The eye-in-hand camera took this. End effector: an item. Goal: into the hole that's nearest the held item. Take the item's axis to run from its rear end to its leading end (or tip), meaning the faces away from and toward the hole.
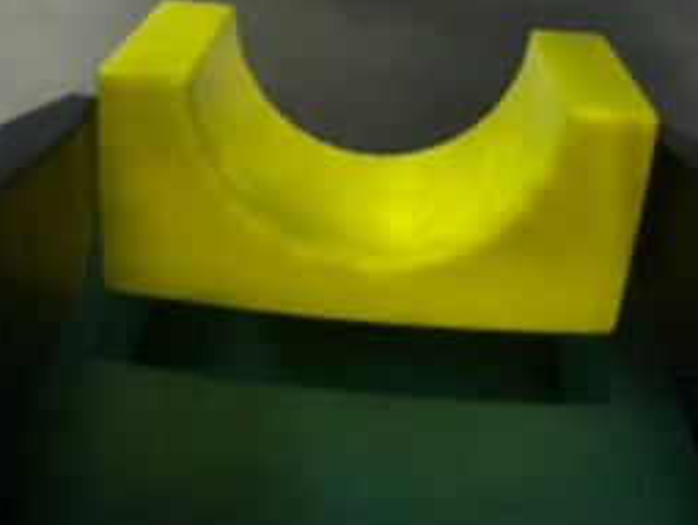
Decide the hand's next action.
Tilt the item's rear end 7 deg closer to the camera, pivoting on its leading end. Shift the item 2.8 mm closer to the camera. Then guide it straight in.
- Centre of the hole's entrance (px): [356, 305]
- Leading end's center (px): [362, 259]
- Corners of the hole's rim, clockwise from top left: [151, 210], [575, 247], [611, 404], [86, 356]
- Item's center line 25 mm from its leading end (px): [379, 78]
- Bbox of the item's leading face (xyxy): [100, 184, 614, 337]
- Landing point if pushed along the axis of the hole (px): [359, 292]
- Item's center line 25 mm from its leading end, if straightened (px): [379, 88]
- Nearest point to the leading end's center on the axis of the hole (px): [360, 272]
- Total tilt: 7 deg
